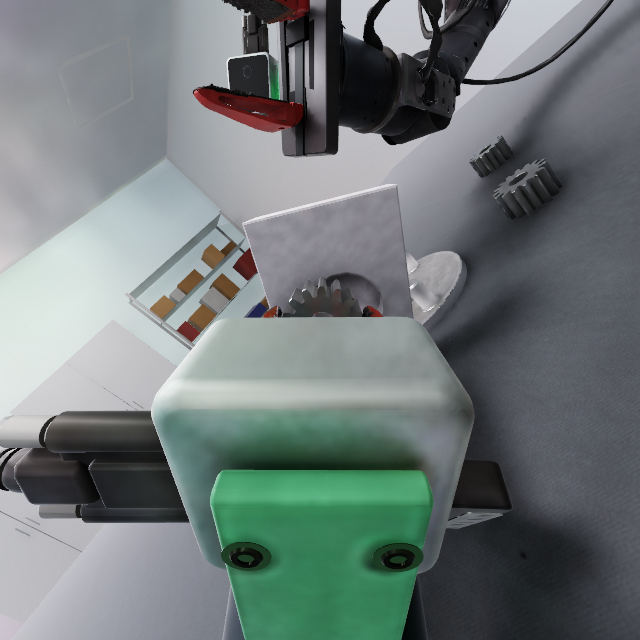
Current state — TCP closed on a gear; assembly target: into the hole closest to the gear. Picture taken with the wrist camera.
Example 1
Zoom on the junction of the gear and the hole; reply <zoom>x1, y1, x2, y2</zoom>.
<zoom>250, 190, 470, 410</zoom>
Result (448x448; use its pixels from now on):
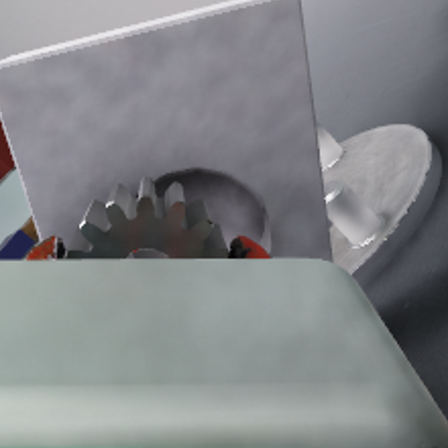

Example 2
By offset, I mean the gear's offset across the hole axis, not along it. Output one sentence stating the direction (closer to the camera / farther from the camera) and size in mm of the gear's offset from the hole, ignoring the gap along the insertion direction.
The gear is 1.0 mm closer to the camera.

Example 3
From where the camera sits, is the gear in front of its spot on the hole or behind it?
in front

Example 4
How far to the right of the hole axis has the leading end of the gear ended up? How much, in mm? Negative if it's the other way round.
-13.7

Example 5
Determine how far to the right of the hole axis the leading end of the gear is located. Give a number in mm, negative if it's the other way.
-13.7

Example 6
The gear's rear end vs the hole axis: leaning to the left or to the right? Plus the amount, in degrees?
right, 1 degree

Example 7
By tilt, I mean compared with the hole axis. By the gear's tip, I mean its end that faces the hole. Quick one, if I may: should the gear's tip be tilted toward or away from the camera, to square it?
Toward

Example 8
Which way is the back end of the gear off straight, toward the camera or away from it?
Toward the camera, by 6°.

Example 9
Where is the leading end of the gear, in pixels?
(148, 249)

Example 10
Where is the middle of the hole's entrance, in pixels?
(195, 241)

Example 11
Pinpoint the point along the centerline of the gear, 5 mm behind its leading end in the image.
(148, 254)

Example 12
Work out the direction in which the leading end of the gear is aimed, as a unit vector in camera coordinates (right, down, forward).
[0.03, -0.31, 0.95]

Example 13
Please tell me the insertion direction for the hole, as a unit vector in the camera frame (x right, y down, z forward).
[0.04, -0.41, 0.91]

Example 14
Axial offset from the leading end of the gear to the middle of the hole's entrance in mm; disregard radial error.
8.6 mm

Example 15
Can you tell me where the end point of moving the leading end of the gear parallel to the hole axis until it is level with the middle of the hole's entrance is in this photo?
(149, 238)

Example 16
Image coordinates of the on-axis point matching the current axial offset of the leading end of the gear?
(196, 252)

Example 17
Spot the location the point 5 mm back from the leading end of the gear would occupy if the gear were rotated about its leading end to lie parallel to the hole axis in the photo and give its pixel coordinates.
(148, 256)

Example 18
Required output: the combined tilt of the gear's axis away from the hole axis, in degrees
6 degrees
